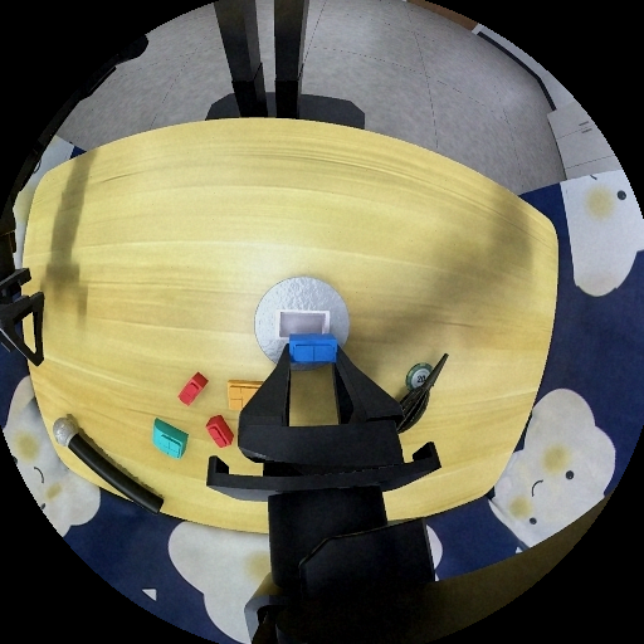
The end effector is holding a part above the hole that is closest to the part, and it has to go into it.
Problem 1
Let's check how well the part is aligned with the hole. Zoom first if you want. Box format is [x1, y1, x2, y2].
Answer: [260, 240, 390, 370]
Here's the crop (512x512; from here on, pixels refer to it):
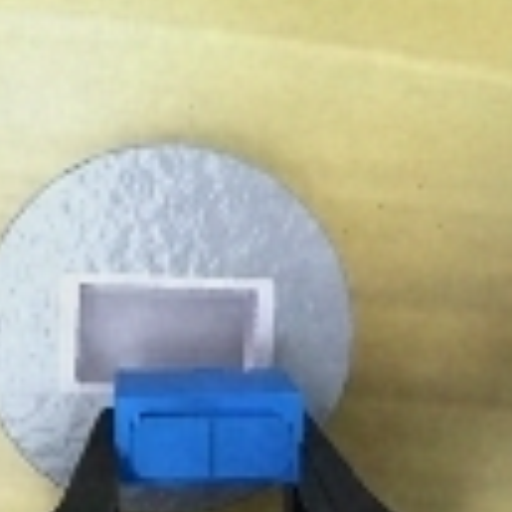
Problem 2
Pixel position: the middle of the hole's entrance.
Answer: (166, 336)
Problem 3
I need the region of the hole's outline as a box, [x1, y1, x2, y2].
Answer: [75, 283, 257, 388]
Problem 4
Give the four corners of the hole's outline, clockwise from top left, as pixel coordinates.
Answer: (78, 283), (257, 289), (252, 388), (75, 383)
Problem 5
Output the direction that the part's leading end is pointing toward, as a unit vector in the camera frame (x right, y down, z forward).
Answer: [-0.12, -0.17, 0.98]
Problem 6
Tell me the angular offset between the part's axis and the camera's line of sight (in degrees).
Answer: 16°
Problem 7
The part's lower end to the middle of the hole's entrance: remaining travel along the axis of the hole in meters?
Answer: Unclear from nearly end-on: probably 0.0050 to 0.0250 m. A side view would settle it.
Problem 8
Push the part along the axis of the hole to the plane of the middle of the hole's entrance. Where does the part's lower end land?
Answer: (193, 385)
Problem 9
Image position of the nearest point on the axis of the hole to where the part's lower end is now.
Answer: (171, 355)
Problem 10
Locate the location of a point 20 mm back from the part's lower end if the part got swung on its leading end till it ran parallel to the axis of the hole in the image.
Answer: (211, 439)
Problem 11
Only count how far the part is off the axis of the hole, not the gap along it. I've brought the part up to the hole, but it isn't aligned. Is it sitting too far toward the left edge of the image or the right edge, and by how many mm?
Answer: The right edge, 5.5 mm
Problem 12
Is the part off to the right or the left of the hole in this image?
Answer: The right
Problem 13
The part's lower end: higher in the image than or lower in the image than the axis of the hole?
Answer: Lower
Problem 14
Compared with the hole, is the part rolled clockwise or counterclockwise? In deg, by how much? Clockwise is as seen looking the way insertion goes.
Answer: Counterclockwise, 2°
